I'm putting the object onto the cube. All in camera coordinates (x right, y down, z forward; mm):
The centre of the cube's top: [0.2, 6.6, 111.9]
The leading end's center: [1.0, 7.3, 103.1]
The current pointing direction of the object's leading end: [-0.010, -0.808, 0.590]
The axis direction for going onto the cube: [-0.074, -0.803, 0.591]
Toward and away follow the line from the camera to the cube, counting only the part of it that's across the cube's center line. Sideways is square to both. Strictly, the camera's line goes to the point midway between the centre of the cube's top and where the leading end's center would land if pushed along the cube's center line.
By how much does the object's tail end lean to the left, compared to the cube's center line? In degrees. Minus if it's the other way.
4

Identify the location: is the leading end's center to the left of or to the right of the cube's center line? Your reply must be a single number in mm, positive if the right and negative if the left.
1

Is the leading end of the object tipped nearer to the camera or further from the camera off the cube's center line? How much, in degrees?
0°

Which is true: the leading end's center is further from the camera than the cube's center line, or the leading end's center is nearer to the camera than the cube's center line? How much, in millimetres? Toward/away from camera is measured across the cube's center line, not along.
Nearer, 7 mm
